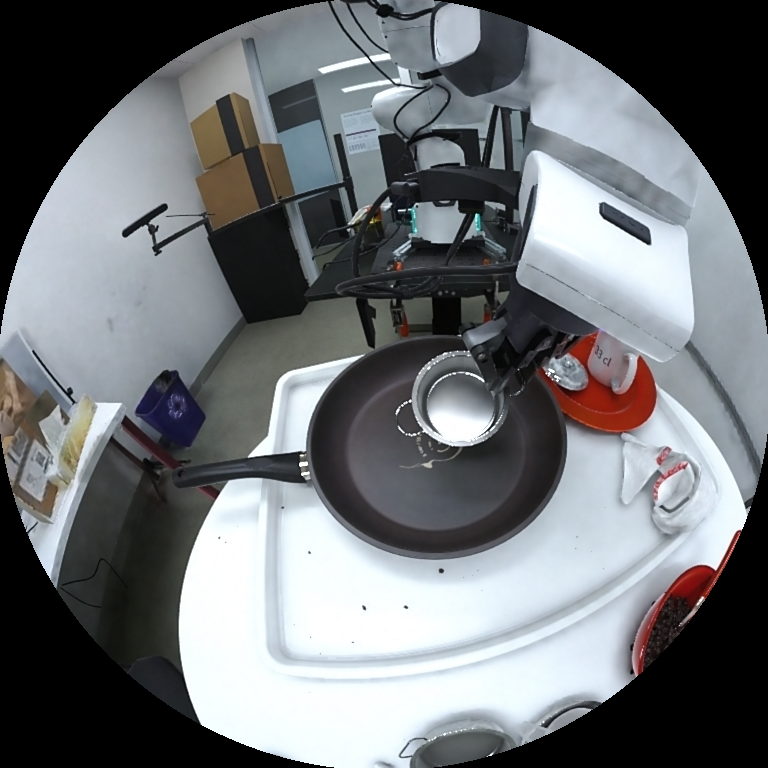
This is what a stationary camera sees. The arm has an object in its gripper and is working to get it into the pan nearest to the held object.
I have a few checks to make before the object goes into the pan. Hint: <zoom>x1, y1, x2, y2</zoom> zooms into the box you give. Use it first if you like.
<zoom>230, 200, 690, 660</zoom>
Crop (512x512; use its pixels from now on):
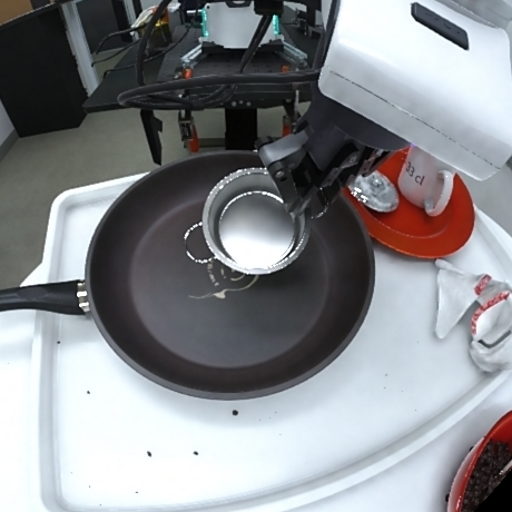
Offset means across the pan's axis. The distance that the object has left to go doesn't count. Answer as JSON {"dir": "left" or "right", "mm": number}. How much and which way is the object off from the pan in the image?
{"dir": "right", "mm": 26.8}
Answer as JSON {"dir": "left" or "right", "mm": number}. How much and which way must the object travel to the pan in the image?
{"dir": "left", "mm": 26.8}
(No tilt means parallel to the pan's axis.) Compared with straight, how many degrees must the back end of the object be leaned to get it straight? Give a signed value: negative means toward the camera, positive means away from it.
+23.0°
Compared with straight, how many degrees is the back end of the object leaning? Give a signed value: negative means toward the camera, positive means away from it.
-23.0°
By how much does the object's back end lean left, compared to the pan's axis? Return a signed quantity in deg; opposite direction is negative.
2.1
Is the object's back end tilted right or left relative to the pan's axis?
left
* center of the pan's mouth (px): (229, 241)
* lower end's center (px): (256, 227)
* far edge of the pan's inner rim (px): (233, 152)
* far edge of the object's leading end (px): (256, 189)
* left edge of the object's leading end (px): (215, 227)
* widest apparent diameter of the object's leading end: 83 px
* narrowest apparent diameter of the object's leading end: 80 px
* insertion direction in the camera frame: [0.17, 0.68, 0.71]
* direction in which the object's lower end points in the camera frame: [0.26, 0.34, 0.90]
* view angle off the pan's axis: 36.0°
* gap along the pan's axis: 21.5 mm
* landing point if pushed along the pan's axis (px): (255, 241)
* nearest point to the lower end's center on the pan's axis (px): (229, 228)
